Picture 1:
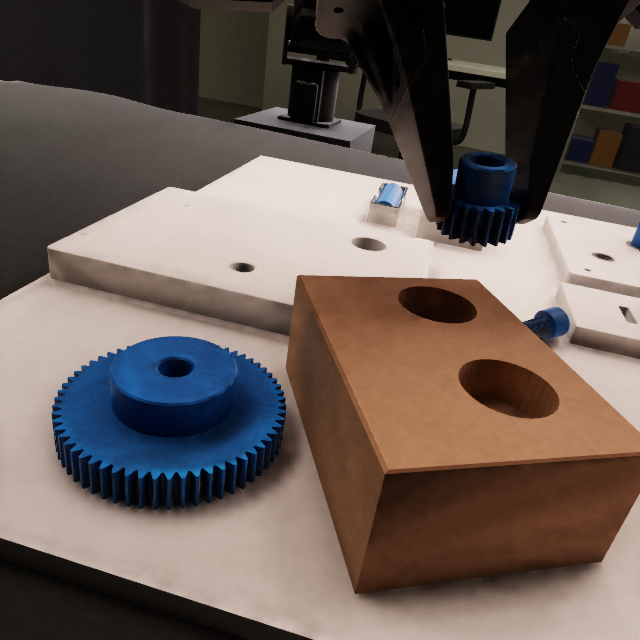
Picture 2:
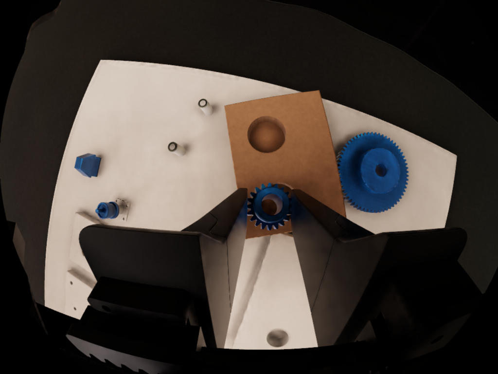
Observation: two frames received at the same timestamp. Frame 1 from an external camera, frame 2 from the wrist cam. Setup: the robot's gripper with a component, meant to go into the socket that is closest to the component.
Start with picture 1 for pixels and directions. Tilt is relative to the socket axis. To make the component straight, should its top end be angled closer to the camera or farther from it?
It should be angled farther from the camera.
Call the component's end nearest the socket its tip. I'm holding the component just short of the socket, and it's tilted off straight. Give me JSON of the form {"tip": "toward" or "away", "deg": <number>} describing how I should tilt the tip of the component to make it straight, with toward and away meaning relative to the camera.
{"tip": "toward", "deg": 8}
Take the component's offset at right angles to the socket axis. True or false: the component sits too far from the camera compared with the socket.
True
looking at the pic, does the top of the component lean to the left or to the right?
left
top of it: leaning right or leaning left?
left
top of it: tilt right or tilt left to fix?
right
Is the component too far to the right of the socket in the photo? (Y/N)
Y
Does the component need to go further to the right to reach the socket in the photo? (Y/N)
N
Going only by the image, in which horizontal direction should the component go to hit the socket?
Leftward
